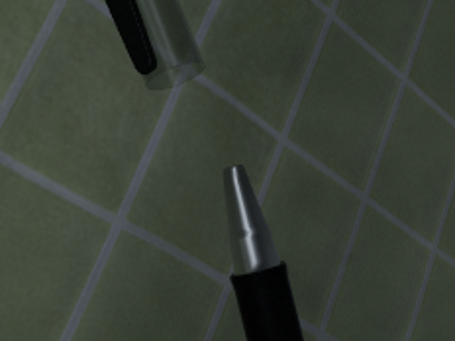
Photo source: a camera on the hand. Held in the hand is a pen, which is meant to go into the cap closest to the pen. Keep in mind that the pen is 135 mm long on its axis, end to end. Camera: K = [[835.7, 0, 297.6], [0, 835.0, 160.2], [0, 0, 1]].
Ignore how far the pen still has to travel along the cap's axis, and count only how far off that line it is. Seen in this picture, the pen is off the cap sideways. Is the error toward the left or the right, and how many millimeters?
Toward the right, 3 mm

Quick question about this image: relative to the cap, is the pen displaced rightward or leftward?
It's displaced rightward.

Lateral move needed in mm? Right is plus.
-3 mm

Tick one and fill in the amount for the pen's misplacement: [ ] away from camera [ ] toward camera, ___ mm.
Toward camera, 5 mm

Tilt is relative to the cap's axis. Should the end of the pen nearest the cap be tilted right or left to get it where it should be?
left

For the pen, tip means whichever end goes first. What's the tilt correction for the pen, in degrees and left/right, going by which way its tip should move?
8° left

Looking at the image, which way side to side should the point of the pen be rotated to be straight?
Left

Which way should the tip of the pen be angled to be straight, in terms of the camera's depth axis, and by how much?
Away from the camera, 10°

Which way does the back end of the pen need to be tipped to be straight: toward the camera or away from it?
The back end needs to be tipped toward the camera.
